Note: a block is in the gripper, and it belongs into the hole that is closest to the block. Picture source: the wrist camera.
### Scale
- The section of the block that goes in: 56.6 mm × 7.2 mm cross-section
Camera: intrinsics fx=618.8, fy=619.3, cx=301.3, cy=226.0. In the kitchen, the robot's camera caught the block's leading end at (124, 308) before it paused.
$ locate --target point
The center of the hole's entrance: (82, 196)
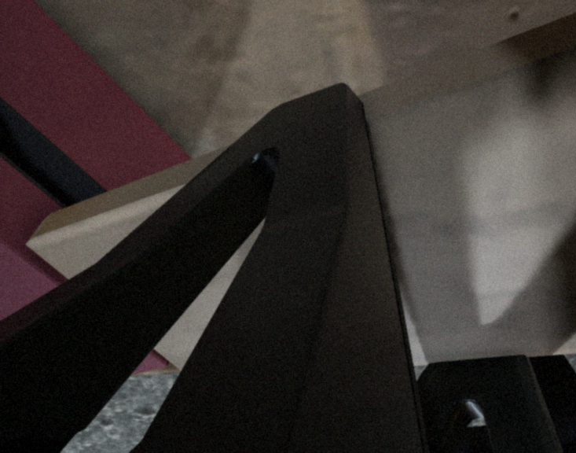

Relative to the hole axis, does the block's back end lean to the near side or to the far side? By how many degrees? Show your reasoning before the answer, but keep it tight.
Leading end at (124, 308)
50 mm back along its center line: (295, 274)
If it were straight, that would be at (284, 252)
The difference has a component of 1.4 px to the far side
At about 3.35 px/mm, that's 1.4 / 3.35 = 0.4 mm
Its back end leans asin(0.4 / 50) = 0° that way
So: 0°
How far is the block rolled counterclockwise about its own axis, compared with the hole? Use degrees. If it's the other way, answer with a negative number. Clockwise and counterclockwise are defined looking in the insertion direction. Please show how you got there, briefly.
Across its leading end, its midline runs from (117, 320) to (131, 295)
Matched to the hole, that would run from (117, 320) to (131, 296)
So it's rolled about 0°
So: 0
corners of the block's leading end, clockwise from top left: (41, 218), (204, 358), (194, 383), (23, 243)
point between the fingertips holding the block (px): (416, 238)
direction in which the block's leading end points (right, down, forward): [-0.80, 0.20, 0.56]
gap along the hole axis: 7.2 mm
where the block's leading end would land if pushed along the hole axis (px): (106, 314)
